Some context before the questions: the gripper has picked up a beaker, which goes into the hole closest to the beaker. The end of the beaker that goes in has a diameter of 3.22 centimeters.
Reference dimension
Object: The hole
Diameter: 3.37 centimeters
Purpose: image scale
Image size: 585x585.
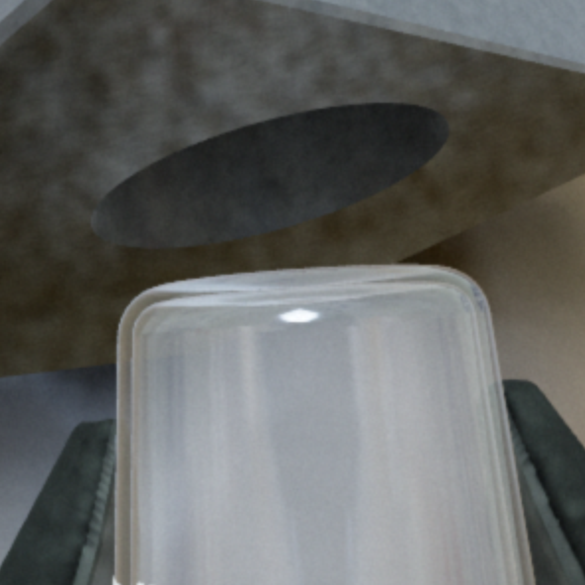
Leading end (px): (300, 278)
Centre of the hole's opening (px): (274, 183)
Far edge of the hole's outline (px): (286, 227)
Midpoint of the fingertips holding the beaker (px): (307, 441)
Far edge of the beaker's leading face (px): (305, 288)
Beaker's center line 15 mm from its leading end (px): (315, 483)
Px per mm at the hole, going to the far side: 3.1
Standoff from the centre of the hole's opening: 7.8 mm
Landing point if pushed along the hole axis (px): (278, 191)
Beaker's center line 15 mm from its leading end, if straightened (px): (350, 478)
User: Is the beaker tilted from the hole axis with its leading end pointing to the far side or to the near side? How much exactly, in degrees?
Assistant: Near side, 7°
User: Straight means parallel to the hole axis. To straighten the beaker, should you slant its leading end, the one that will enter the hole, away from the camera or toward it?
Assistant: away
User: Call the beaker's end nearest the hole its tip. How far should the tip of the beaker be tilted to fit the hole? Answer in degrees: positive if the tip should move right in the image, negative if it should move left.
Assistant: -11°
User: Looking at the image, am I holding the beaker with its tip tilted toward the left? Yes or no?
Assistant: No
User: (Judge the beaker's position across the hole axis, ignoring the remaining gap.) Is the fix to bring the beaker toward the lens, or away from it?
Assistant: Toward the lens, 2.9 mm.
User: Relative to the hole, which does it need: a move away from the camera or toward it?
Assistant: toward
